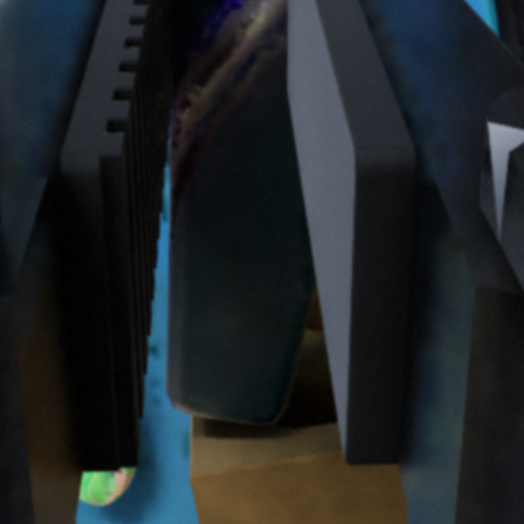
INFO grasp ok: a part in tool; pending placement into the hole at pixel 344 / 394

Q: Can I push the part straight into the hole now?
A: No. Swing the part's back end 8 degrees to the left, pivoting on its leading end. Turn it 3 degrees anticlockwise, as seen from its back end. Move the part 13 mm to the right and 3 mm away from the viewer. Then slide it straight in.
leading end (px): (239, 410)
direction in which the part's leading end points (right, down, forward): [0.01, 0.94, 0.35]
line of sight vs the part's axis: 52 degrees
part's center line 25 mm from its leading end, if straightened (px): (206, 233)
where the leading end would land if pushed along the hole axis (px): (242, 427)
